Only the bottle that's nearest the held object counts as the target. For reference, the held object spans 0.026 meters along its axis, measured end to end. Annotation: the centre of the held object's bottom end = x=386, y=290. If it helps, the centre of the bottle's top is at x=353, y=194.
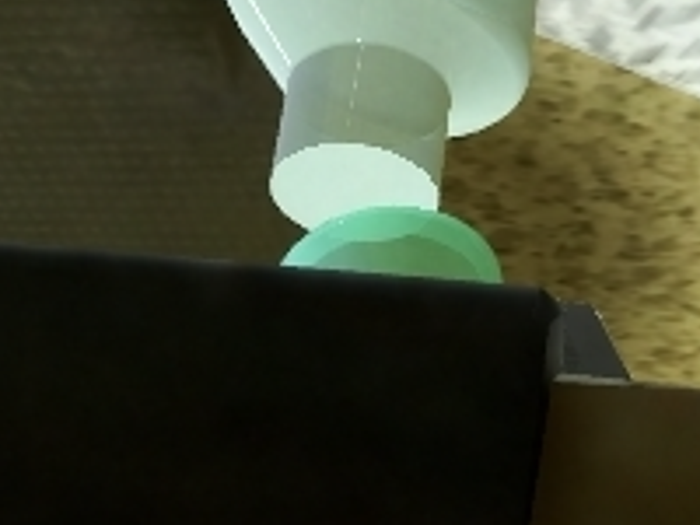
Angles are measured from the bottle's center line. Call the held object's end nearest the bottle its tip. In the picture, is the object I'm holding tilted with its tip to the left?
Yes
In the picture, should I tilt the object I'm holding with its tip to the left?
No
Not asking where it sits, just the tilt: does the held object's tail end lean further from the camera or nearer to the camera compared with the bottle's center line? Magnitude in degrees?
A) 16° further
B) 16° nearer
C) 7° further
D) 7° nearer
B
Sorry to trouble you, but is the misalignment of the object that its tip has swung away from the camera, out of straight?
Yes
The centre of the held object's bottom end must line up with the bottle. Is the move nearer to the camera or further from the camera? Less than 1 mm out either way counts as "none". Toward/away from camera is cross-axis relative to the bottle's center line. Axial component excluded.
Further
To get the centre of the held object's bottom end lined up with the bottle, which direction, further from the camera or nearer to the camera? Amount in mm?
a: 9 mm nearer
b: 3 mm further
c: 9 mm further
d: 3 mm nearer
b
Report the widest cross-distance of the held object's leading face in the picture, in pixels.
229 px
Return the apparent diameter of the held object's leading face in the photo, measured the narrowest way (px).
165 px
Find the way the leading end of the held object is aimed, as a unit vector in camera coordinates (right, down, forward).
[0.03, -0.69, 0.73]
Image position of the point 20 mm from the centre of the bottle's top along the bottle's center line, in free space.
x=329, y=359
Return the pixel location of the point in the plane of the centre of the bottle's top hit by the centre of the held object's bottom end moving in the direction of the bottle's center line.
x=400, y=183
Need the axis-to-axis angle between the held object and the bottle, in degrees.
19°
